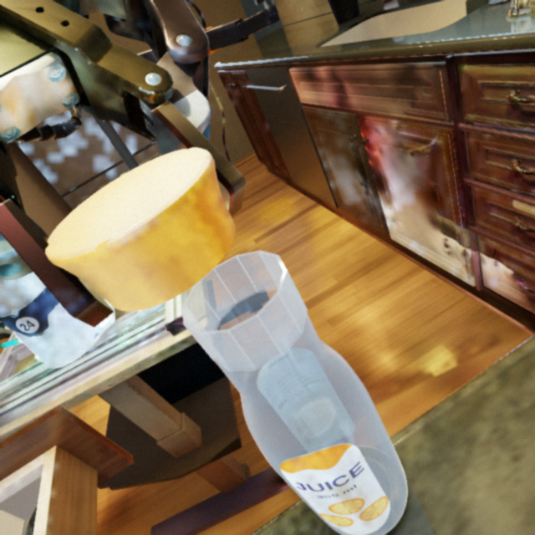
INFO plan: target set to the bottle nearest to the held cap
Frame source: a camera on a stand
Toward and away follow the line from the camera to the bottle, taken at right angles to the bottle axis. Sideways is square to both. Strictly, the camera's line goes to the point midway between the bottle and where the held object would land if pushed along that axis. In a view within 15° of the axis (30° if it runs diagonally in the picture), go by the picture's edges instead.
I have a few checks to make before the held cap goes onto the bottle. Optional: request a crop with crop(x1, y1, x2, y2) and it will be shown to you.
crop(130, 100, 410, 380)
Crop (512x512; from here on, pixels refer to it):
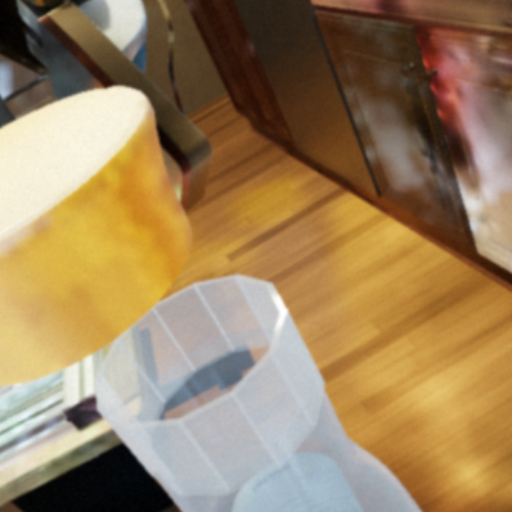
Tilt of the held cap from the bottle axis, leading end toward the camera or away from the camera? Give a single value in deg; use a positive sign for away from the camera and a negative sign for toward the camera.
0.1
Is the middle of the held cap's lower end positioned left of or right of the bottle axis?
Left
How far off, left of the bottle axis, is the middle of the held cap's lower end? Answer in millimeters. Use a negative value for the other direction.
10.6
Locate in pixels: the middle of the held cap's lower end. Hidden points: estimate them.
(76, 288)
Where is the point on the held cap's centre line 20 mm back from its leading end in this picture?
(5, 193)
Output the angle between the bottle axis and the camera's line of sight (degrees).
56.6 deg
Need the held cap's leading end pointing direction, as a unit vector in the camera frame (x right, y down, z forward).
[0.41, 0.73, 0.55]
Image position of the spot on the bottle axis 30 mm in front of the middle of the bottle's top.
(104, 219)
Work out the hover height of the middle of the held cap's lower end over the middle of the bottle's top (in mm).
22.1 mm
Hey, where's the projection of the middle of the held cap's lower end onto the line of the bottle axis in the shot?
(128, 255)
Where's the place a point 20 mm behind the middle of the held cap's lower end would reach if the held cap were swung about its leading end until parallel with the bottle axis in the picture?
(6, 193)
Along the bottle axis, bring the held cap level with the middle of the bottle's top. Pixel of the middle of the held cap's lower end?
(139, 374)
